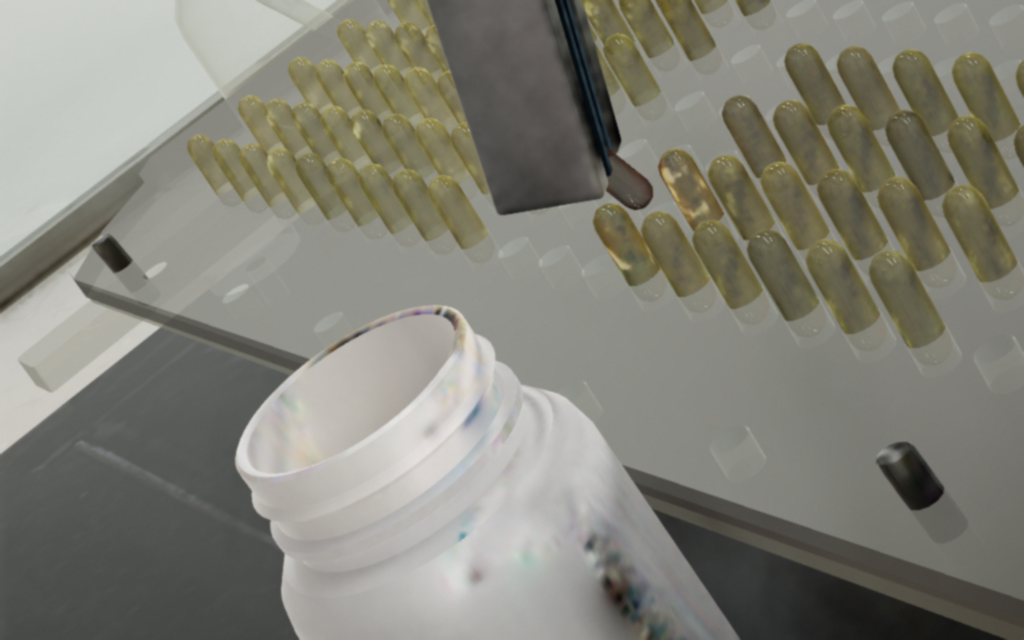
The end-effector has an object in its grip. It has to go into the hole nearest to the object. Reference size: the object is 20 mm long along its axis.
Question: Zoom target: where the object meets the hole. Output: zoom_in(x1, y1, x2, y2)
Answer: zoom_in(570, 130, 700, 260)
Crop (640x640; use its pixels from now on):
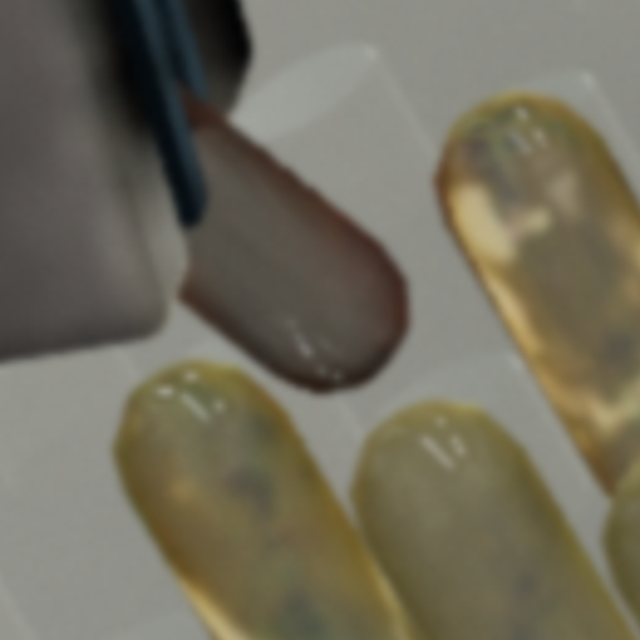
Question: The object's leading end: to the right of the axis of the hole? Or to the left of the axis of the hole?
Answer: Left
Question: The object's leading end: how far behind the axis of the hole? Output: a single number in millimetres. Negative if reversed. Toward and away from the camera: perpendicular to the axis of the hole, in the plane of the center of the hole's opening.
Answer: -2
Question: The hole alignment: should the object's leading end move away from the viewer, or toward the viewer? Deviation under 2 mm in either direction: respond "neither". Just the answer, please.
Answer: Away
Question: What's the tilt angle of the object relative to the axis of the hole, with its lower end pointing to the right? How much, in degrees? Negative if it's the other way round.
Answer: 20.0
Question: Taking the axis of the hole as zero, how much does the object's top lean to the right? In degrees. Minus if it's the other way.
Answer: -20.0
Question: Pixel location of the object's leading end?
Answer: [390, 361]
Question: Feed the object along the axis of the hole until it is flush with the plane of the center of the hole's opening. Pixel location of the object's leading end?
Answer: [436, 439]
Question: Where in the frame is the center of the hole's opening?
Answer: [442, 405]
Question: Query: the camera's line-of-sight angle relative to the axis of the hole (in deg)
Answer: 67.8°
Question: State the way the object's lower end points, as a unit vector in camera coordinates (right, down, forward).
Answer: [0.77, 0.60, 0.22]
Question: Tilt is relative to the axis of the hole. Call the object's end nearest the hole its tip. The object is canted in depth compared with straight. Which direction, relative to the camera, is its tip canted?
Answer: Toward the camera
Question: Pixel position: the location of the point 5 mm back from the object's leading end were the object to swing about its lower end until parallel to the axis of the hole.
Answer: [323, 248]
